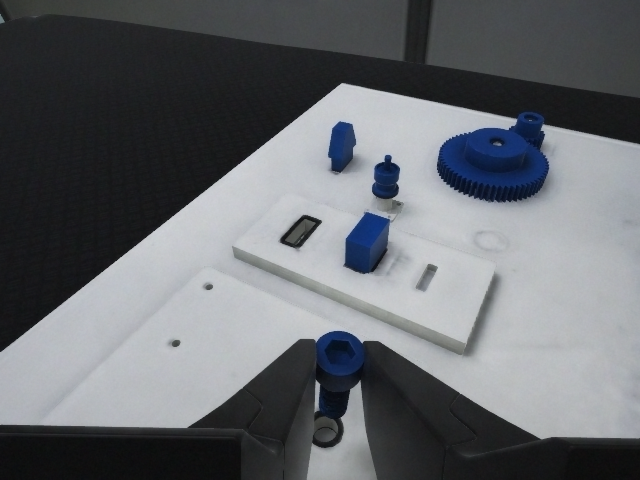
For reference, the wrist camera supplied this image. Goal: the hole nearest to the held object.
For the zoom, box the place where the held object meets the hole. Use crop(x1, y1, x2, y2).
crop(200, 280, 400, 480)
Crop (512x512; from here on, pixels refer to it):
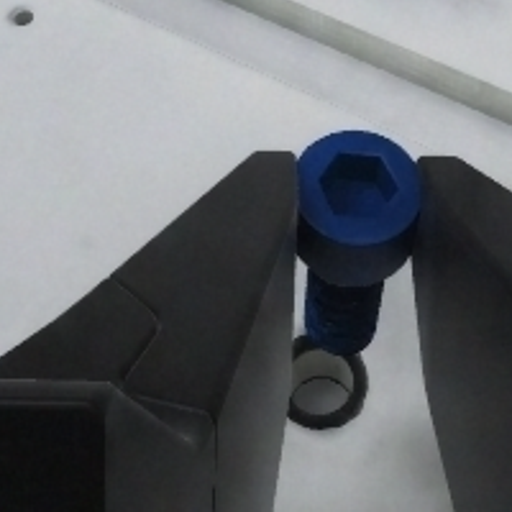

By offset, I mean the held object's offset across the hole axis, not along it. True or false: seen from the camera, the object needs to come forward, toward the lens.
False

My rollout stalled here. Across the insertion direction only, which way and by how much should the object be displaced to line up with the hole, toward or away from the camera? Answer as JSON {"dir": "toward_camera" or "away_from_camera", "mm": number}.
{"dir": "away_from_camera", "mm": 5}

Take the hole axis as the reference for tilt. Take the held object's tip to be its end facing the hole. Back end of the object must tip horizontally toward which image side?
Left

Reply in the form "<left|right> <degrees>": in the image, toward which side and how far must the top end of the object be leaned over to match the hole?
left 4
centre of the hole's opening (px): [319, 380]
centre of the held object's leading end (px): [339, 322]
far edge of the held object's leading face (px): [338, 288]
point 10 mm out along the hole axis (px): [317, 344]
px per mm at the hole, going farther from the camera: 7.7
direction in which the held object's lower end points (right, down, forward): [-0.04, 0.73, 0.68]
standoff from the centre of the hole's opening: 26 mm
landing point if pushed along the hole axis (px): [342, 417]
